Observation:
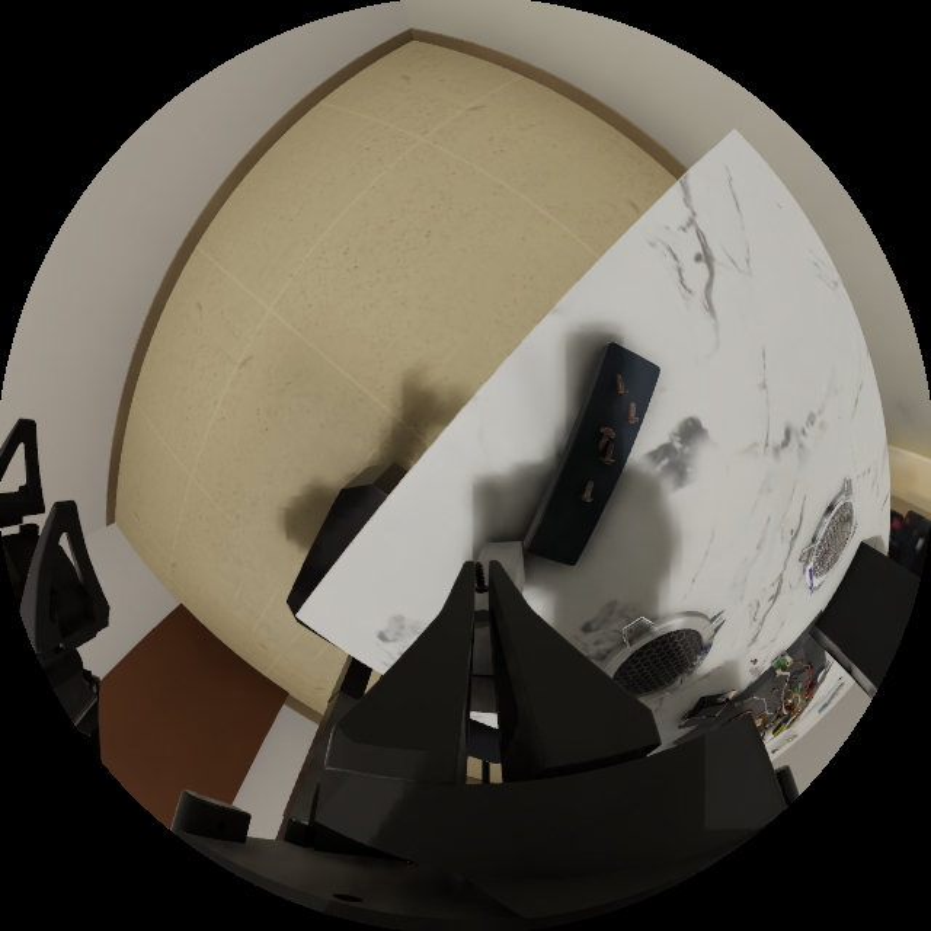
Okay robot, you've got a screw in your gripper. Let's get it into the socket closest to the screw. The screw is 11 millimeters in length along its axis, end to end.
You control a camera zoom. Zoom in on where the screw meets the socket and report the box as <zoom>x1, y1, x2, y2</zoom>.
<zoom>420, 550, 570, 700</zoom>
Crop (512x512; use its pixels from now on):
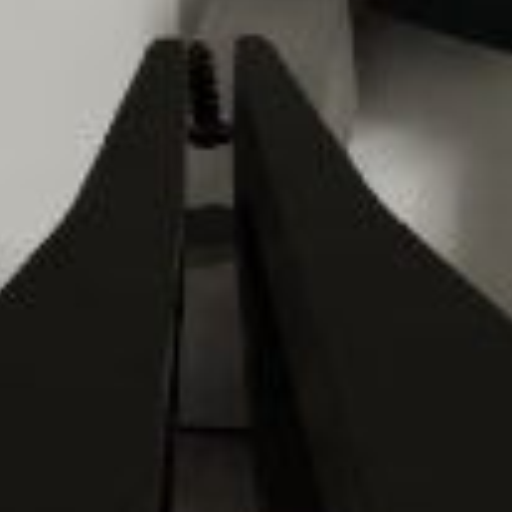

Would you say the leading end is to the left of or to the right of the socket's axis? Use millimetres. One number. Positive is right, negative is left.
+2.7

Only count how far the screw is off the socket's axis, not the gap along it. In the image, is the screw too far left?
No

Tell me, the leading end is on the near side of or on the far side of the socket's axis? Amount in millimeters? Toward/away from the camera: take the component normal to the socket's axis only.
7.2 mm to the near side

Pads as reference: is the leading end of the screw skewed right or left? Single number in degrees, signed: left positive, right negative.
-8

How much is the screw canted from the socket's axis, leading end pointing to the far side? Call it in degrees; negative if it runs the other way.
-20

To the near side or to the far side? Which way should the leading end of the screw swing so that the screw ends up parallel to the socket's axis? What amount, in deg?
20° to the far side
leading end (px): x=211, y=144
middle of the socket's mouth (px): x=201, y=234
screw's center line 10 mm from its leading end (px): x=198, y=52
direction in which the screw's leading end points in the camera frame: [0.14, 0.99, -0.09]
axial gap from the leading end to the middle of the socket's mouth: 18.7 mm
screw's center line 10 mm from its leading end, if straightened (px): x=198, y=65
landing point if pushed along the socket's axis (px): x=231, y=271
